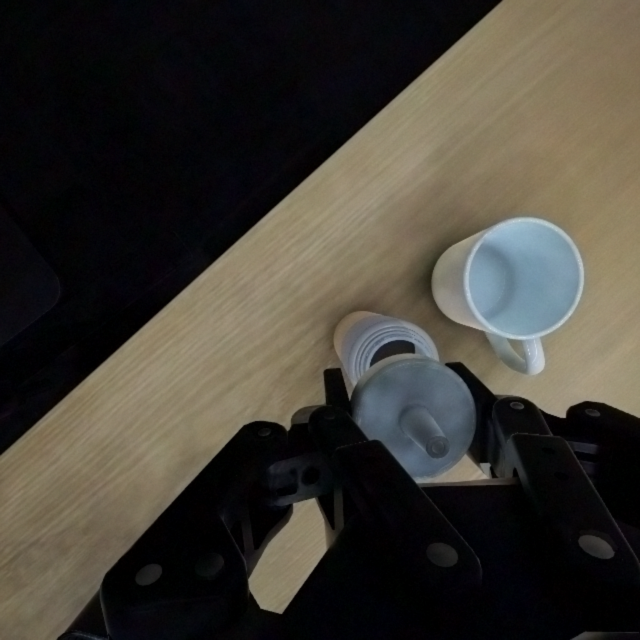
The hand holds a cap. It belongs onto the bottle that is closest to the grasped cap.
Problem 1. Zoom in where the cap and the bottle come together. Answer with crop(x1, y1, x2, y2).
crop(300, 310, 540, 550)
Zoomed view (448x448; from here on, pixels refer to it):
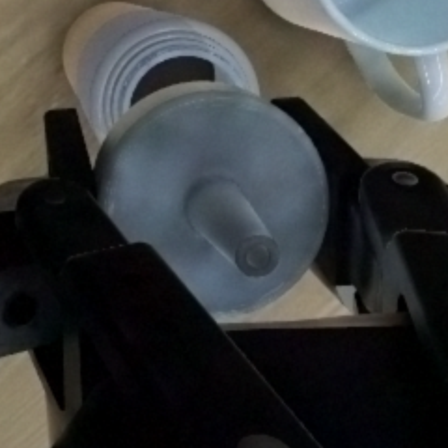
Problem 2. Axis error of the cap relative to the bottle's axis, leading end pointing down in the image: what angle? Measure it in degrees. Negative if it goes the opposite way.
0
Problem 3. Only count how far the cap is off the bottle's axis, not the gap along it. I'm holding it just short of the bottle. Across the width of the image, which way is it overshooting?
To the left.
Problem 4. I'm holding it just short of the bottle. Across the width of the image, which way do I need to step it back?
To the right.
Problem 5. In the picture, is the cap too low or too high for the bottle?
It's too low in the picture.
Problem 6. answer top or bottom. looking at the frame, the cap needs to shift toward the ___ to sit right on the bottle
top
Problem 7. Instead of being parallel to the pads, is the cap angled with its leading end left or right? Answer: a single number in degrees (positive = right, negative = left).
0
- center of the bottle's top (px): (186,112)
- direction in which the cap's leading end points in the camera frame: [-0.03, -0.06, 1.00]
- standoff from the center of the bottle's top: 65.7 mm
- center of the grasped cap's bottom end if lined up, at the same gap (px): (264,175)
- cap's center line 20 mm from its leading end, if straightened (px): (230,224)
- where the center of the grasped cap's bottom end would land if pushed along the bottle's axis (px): (142,121)
